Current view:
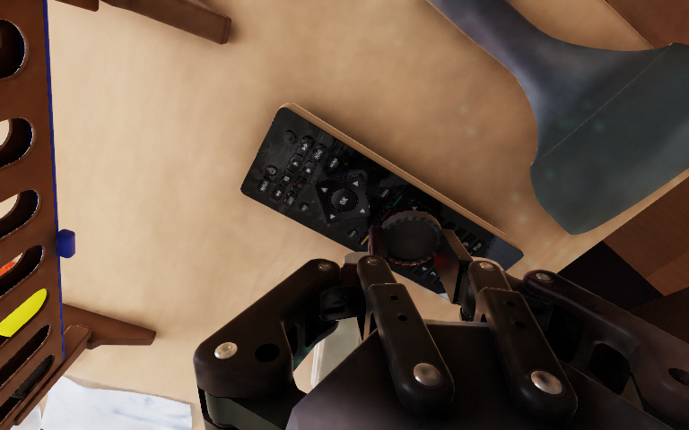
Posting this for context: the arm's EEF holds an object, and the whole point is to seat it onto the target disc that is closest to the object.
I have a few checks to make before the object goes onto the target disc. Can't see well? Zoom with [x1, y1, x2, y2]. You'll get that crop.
[340, 140, 480, 280]
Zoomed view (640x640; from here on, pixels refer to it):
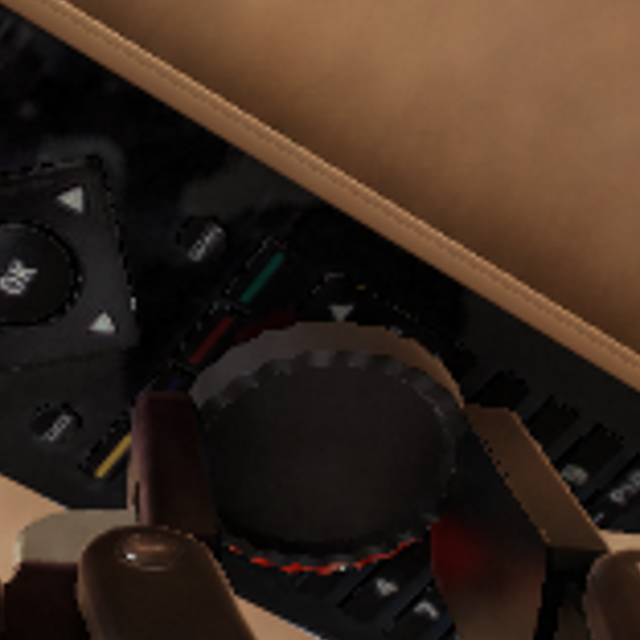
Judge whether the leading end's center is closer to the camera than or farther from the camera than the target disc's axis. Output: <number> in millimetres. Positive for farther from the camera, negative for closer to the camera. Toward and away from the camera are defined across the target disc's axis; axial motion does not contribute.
-9.2
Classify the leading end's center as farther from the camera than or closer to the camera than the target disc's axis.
Closer
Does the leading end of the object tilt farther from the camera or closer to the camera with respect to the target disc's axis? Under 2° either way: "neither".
Closer
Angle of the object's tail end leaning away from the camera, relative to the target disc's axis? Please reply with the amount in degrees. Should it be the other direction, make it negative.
+5
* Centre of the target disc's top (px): (325, 472)
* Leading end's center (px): (316, 431)
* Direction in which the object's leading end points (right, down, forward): [0.05, -0.60, 0.80]
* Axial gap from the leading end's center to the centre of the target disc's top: 3.9 mm
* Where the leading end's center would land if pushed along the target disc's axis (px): (312, 412)
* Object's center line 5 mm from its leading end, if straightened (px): (322, 457)
